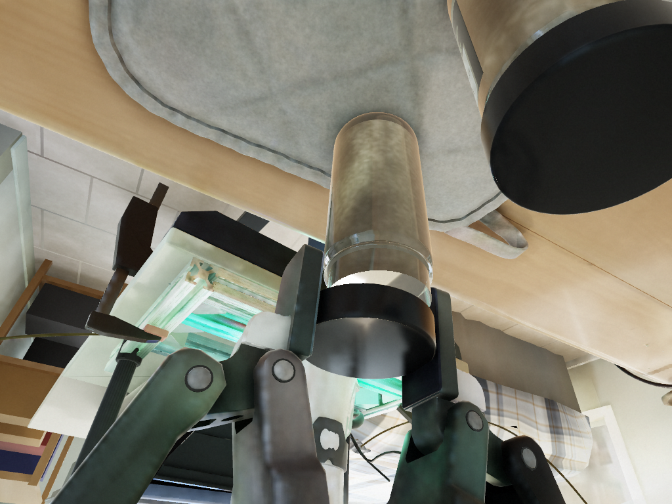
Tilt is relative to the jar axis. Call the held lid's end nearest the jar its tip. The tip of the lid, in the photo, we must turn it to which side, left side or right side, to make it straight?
left
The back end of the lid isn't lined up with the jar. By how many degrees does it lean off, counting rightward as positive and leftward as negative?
-1.5°
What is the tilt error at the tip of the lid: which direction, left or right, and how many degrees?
Right, 1.5°
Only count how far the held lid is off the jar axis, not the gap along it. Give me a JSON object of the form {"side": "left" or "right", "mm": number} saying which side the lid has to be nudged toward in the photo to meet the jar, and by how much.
{"side": "right", "mm": 4}
